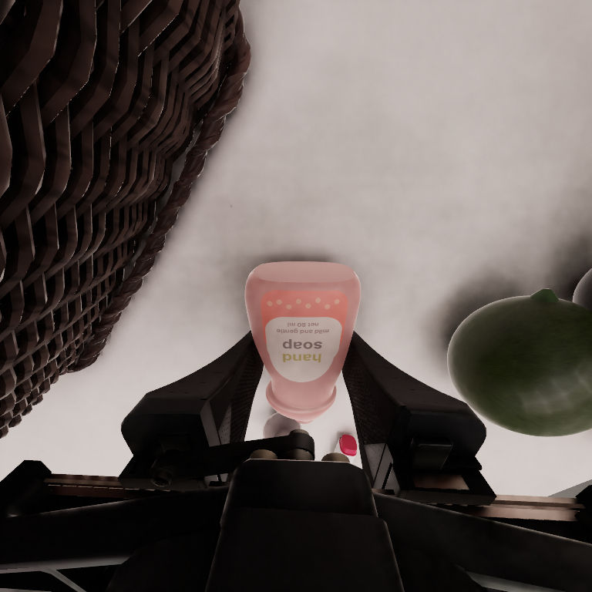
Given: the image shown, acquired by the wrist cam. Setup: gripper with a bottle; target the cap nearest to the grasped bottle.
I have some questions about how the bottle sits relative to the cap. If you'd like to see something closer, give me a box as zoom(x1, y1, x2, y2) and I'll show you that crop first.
zoom(210, 310, 400, 500)
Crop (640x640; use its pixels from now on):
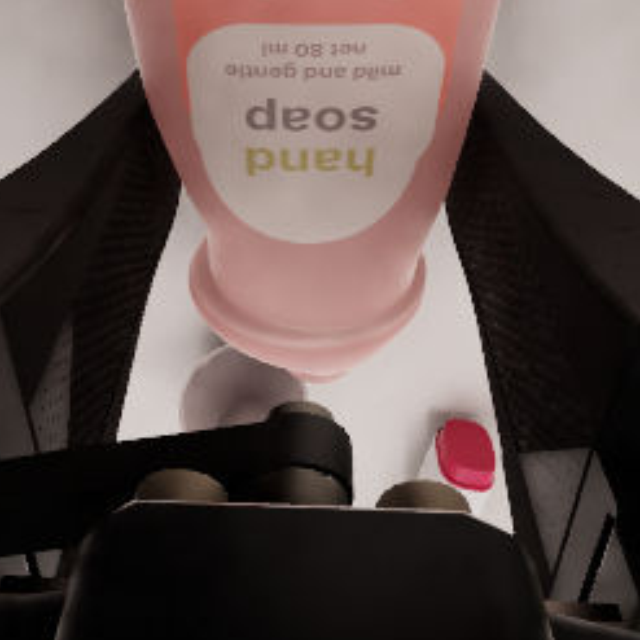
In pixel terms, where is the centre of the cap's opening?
(243, 395)
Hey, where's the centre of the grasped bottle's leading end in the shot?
(317, 337)
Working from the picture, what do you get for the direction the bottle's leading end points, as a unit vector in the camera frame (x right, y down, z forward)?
[-0.01, 0.87, 0.48]
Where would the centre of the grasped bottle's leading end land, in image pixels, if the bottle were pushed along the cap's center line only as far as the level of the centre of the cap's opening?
(320, 376)
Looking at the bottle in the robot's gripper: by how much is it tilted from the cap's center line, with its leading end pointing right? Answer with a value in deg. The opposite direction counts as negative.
-4
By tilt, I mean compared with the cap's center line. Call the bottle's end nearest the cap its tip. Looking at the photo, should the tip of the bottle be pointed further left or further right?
It should be pointed further right.
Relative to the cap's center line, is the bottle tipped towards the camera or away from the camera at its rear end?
Towards
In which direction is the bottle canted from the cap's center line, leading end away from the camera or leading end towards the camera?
Away
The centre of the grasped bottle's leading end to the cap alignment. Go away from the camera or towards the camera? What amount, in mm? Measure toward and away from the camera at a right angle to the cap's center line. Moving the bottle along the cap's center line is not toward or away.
Towards, 1.3 mm
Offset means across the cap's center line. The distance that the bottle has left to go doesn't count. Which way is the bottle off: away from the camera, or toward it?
away
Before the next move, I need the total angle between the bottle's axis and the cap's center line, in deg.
11°
